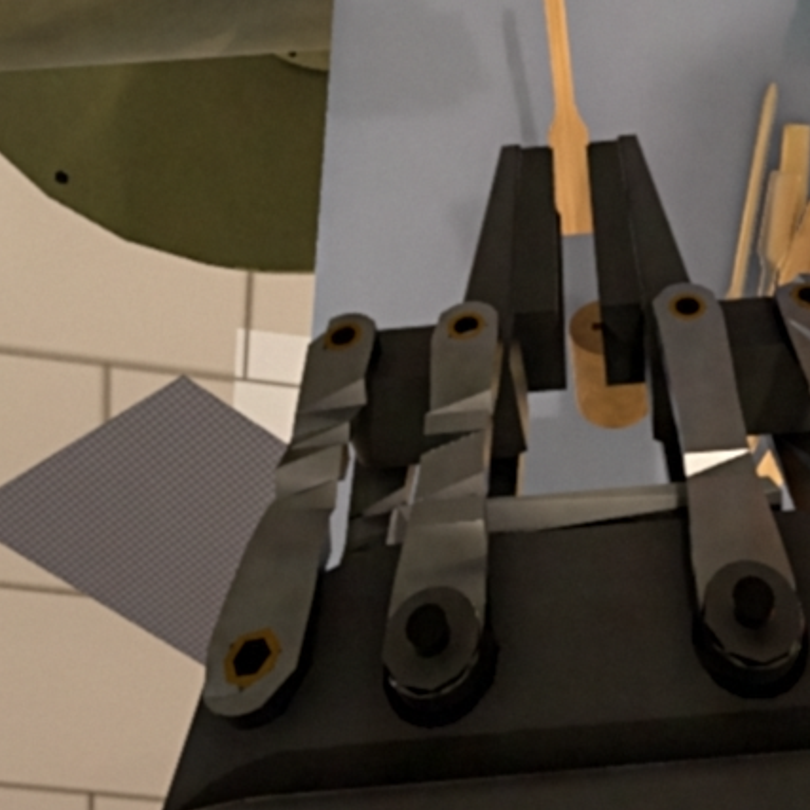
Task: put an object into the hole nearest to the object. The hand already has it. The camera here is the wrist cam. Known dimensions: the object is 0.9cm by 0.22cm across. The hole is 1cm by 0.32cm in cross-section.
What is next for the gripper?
Shift the object 6.1 mm right and 3.6 mm to the near side. Then push it straight in.
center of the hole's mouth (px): (609, 325)
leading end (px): (578, 231)
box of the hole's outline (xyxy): [590, 320, 628, 331]
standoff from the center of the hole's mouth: 29.4 mm
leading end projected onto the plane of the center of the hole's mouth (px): (586, 318)
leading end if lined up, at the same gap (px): (603, 237)
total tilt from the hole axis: 0.5 degrees
